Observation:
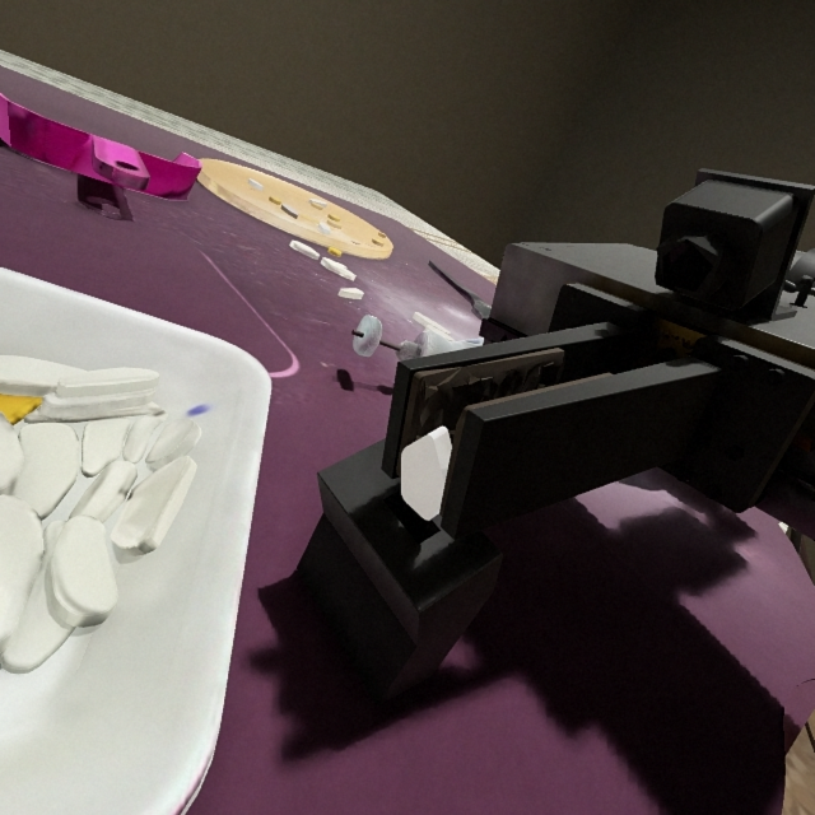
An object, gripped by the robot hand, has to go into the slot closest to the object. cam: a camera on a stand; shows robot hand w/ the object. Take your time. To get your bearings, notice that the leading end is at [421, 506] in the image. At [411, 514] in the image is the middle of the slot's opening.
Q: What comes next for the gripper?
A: Tilt the object's tail end 6 degrees to the left and 7 degrees toward the viewer, pivoting on its leading end. Roll it 9 degrees clockwise, as seen from its tail end. Shift the object 2.2 mm to the left and 2.4 mm away from the viewer. Then push it straight in.
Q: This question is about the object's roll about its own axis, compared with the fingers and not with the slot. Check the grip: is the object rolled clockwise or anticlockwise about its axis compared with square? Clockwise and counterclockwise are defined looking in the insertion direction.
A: Anticlockwise
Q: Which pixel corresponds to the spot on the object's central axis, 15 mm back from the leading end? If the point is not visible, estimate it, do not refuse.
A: [431, 455]
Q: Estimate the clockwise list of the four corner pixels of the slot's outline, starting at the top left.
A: [382, 499], [404, 487], [441, 530], [418, 544]
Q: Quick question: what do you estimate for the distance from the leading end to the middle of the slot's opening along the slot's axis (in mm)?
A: 6.9
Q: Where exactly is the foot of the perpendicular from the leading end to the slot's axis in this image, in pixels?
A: [411, 496]
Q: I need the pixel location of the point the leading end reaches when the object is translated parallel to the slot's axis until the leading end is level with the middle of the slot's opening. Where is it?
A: [420, 524]
